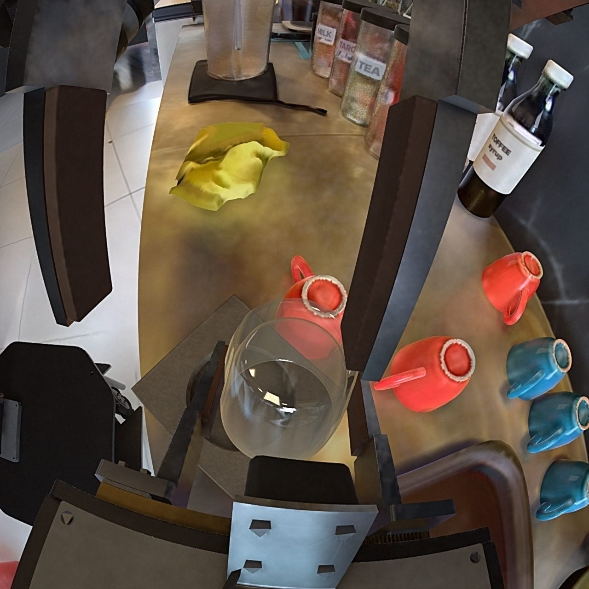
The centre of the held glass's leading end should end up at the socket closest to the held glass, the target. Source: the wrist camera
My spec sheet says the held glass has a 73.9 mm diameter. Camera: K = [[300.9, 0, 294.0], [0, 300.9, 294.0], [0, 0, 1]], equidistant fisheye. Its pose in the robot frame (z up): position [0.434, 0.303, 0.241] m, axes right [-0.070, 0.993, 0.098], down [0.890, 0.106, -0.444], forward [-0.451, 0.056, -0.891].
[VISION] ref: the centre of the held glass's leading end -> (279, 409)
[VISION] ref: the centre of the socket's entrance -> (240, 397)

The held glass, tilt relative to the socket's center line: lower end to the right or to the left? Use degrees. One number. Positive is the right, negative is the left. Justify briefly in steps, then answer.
Lower end at (279, 409)
50 mm back along its center line: (288, 377)
If it were straight, that would be at (284, 400)
The difference has a component of 4.6 px to the right
At about 2.07 px/mm, that's 4.6 / 2.07 = 2.2 mm
Its upper end leans asin(2.2 / 50) = 3° that way, so its lower end points to the left
Answer: -3

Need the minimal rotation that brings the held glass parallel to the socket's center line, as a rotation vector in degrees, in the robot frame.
[2, 14, 0]

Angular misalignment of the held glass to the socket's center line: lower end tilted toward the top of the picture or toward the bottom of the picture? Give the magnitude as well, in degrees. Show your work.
Lower end at (279, 409)
50 mm back along its center line: (288, 377)
If it were straight, that would be at (284, 400)
The difference has a component of 24.3 px toward the top of the picture
At about 2.01 px/mm, that's 24.3 / 2.01 = 12.1 mm
Its upper end leans asin(12.1 / 50) = 14° that way, so its lower end points toward the bottom of the picture
Answer: down, 14°

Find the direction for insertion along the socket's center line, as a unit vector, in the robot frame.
[0.00, 0.00, -1.00]

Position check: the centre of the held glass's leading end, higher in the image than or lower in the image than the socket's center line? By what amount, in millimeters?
lower, 8.1 mm

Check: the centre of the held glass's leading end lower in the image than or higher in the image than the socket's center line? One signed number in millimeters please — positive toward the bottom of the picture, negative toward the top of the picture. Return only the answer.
8.1

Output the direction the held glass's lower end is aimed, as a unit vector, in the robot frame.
[0.24, -0.03, -0.97]

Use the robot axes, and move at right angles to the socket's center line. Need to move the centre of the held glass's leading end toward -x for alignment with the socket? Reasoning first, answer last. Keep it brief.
Move to the right ≈ -25.8 mm, along [-0.07, 1.00, 0.00]
Move toward the bottom of the picture ≈ -8.1 mm, along [1.00, 0.07, 0.00]
x: -25.8 × -0.07 + -8.1 × 1.0 = -6.3 mm
Answer: yes
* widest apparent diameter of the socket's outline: 110 px
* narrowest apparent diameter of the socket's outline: 107 px
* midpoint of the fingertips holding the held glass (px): (289, 365)
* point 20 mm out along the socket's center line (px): (237, 393)
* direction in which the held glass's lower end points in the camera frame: [-0.14, 0.64, 0.75]
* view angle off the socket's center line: 8°

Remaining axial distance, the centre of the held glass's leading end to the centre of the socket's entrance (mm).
Can't tell exactly when looking along the axis: about 0 to 13 mm. A side view would settle it.
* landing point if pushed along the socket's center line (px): (278, 410)
